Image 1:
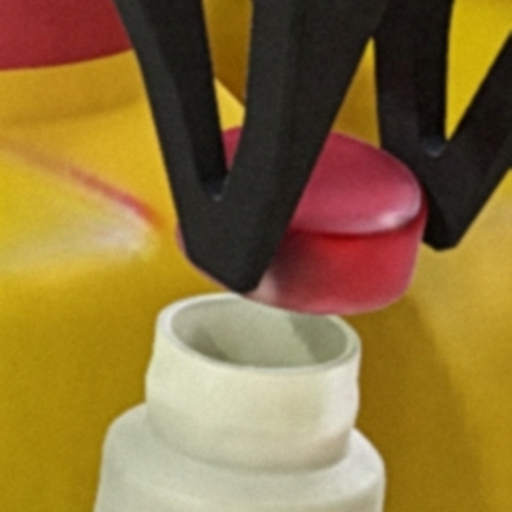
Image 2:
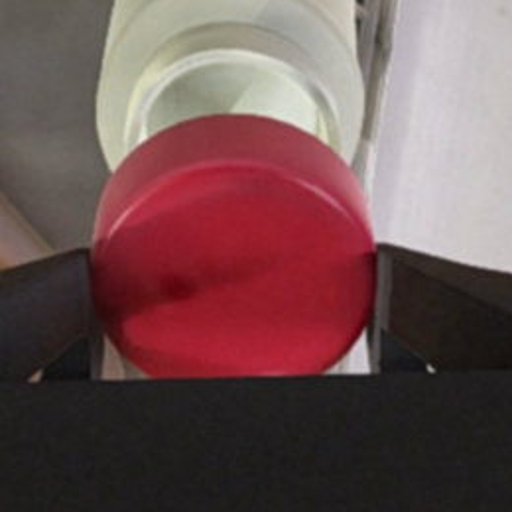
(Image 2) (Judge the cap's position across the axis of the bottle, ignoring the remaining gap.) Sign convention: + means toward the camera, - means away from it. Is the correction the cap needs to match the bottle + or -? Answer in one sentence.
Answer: The correction is +.

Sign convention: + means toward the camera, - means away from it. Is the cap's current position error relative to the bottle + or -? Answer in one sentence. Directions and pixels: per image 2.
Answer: The error is -.

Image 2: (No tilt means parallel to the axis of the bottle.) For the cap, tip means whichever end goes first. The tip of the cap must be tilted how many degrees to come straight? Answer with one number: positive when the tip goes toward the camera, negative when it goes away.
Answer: -9°

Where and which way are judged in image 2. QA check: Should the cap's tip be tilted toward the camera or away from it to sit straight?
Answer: The tip should be tilted 9° away from the camera.
